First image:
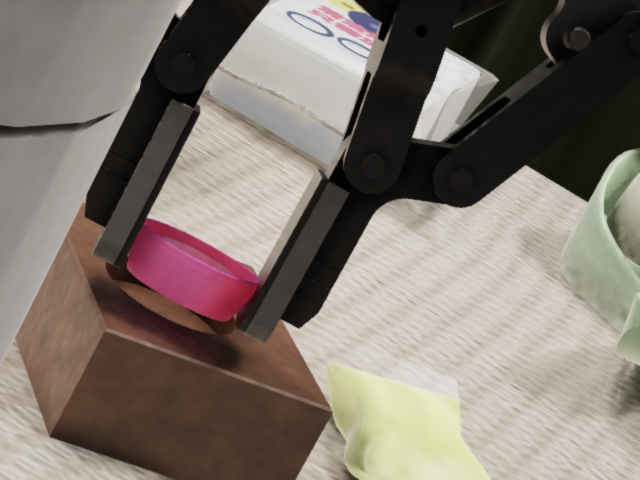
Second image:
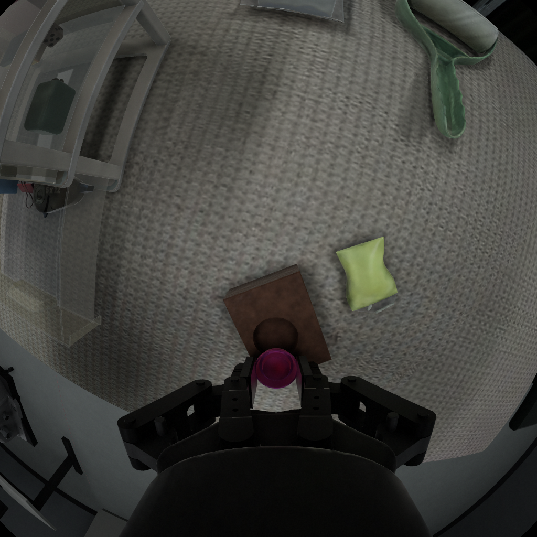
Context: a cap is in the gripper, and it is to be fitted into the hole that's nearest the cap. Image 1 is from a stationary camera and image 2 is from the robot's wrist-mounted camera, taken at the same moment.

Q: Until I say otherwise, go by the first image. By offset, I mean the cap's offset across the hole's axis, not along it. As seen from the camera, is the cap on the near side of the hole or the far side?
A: near
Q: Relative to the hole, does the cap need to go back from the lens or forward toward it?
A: Back from the lens, 17.7 mm.
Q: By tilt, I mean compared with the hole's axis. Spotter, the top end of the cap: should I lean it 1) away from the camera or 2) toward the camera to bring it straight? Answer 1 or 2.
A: 2
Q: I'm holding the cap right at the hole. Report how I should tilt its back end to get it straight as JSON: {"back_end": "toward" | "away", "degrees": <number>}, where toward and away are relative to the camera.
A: {"back_end": "toward", "degrees": 9}
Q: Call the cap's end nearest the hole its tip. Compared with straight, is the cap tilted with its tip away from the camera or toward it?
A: It's tilted with its tip toward the camera.
